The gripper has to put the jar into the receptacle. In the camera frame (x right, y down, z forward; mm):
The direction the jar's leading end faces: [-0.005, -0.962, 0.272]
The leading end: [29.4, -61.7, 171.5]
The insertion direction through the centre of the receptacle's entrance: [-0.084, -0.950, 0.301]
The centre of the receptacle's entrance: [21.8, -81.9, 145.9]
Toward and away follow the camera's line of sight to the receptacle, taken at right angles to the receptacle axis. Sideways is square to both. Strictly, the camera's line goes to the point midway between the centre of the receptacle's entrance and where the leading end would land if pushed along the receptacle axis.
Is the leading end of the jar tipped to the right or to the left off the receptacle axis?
right

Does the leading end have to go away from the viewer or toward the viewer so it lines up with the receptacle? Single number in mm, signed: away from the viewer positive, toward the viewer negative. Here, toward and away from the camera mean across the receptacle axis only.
-31.2

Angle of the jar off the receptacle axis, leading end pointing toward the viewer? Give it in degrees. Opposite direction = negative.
0.5
